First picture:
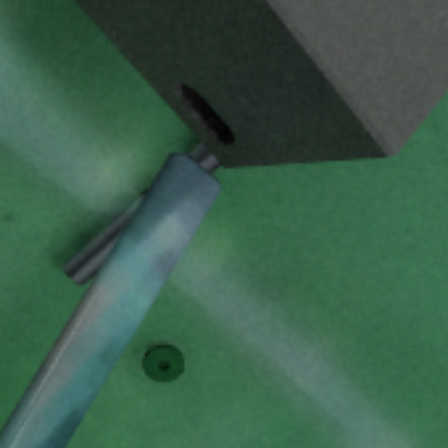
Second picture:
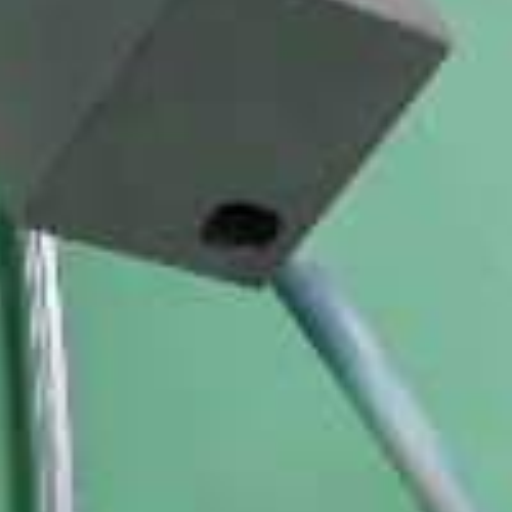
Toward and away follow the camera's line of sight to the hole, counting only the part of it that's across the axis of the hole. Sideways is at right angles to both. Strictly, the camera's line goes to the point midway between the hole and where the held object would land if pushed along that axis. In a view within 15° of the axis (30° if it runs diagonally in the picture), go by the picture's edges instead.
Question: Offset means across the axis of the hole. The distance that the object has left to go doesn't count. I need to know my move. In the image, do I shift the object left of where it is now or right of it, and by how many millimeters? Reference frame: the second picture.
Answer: Left of it, 2.8 mm
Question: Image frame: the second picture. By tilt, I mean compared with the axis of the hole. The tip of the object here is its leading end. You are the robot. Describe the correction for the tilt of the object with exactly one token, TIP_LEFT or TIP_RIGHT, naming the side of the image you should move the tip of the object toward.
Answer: TIP_RIGHT
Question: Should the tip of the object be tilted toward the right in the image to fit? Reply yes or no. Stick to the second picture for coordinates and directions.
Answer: yes
